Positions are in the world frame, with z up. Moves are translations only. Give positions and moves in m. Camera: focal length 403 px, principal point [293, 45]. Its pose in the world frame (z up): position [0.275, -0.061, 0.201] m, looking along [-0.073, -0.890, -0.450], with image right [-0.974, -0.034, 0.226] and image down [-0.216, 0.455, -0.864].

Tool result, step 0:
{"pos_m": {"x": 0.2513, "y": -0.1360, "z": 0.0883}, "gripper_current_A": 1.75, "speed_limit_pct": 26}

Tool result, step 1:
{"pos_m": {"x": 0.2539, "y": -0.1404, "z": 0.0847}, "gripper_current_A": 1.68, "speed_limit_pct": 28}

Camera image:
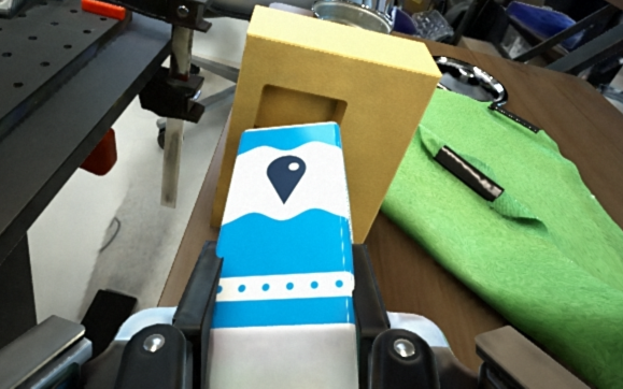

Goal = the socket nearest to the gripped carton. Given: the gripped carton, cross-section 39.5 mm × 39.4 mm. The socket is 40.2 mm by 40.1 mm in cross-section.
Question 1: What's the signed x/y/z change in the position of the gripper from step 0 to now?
{"x": 0.0026, "y": -0.0044, "z": -0.0036}

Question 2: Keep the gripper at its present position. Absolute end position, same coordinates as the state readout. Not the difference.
{"x": 0.2539, "y": -0.1404, "z": 0.0847}

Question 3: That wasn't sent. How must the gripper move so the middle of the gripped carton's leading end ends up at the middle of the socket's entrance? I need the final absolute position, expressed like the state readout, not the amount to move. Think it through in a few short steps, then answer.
Now at {"x": 0.2539, "y": -0.1404, "z": 0.0847}
Move by {"x": 0.0001, "y": -0.0245, "z": -0.0017}
x: 0.2539 + 0.0001 = 0.2540
y: -0.1404 - 0.0245 = -0.1649
z: 0.0847 - 0.0017 = 0.0830
So: {"x": 0.2540, "y": -0.1649, "z": 0.0830}
